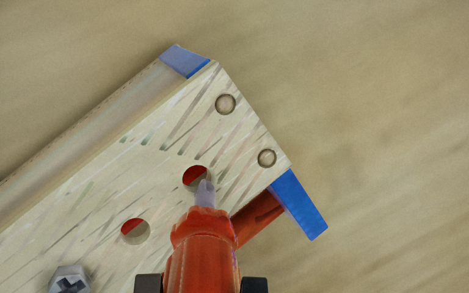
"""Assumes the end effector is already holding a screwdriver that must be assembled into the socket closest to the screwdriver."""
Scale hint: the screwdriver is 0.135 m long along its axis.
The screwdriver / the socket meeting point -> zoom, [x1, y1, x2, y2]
[140, 130, 240, 230]
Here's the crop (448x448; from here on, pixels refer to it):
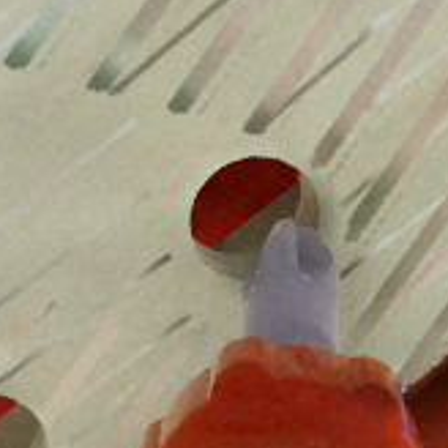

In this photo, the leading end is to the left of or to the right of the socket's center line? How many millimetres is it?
2.2 mm right

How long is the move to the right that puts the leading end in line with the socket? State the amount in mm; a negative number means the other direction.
-2.2

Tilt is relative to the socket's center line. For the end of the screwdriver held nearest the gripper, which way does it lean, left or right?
left

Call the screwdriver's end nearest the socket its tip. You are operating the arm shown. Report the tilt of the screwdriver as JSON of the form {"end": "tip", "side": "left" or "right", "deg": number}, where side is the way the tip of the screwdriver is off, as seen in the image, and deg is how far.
{"end": "tip", "side": "right", "deg": 13}

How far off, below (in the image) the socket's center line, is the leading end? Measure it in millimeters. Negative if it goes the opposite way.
-0.5
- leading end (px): (291, 238)
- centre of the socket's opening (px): (254, 219)
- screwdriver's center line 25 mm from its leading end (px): (290, 327)
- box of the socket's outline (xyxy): [190, 157, 317, 280]
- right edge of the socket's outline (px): (318, 213)
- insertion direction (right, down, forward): [-0.28, -0.26, 0.92]
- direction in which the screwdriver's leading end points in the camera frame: [-0.05, -0.28, 0.96]
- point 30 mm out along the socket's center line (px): (318, 313)
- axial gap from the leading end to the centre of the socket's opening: 8.7 mm
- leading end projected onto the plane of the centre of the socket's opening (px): (273, 213)
